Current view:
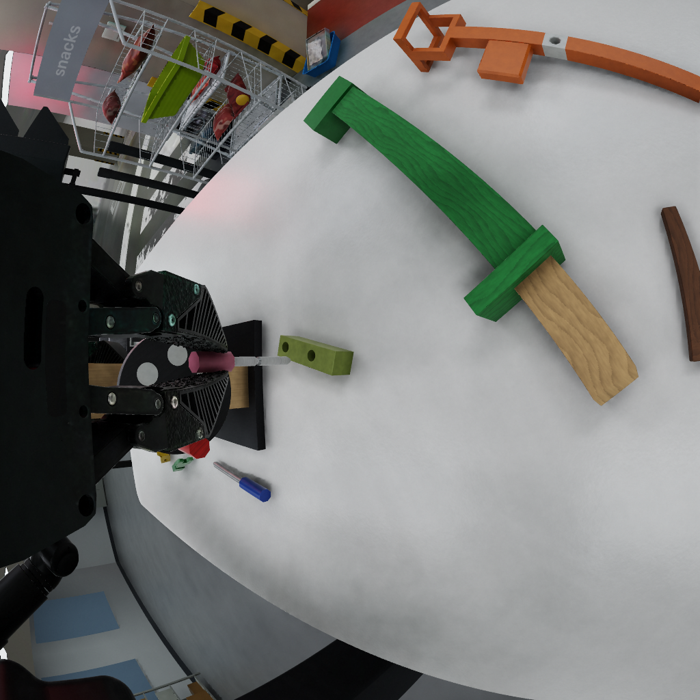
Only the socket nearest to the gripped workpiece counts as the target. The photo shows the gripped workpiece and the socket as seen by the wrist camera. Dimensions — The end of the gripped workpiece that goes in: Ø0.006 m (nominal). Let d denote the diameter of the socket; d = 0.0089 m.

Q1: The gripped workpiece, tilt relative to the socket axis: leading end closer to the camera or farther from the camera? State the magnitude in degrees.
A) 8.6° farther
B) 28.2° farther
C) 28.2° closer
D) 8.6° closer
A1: A
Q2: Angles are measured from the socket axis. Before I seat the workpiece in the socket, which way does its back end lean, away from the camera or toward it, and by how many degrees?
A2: Toward the camera, by 8.6 degrees.
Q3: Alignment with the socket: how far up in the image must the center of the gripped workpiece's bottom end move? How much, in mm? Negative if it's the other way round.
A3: 4
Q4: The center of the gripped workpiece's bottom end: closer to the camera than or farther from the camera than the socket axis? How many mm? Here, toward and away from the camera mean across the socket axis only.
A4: Farther, 2 mm
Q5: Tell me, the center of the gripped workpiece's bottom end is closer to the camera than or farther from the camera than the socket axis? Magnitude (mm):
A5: Farther, 2 mm
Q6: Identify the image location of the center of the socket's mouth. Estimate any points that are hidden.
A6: (311, 355)
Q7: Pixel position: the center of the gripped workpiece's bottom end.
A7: (289, 360)
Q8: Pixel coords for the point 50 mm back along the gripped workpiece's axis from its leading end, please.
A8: (235, 361)
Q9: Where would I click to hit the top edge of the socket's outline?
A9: (311, 349)
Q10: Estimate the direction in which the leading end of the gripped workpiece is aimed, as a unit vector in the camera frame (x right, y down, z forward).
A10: [0.53, 0.01, 0.85]
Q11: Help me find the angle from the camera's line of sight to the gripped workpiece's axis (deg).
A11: 42.4°
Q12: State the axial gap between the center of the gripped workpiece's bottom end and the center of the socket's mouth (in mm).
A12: 20 mm
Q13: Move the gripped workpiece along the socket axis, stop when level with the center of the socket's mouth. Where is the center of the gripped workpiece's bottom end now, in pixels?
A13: (309, 360)
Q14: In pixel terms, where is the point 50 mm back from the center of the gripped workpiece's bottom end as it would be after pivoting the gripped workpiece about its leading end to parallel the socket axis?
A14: (229, 360)
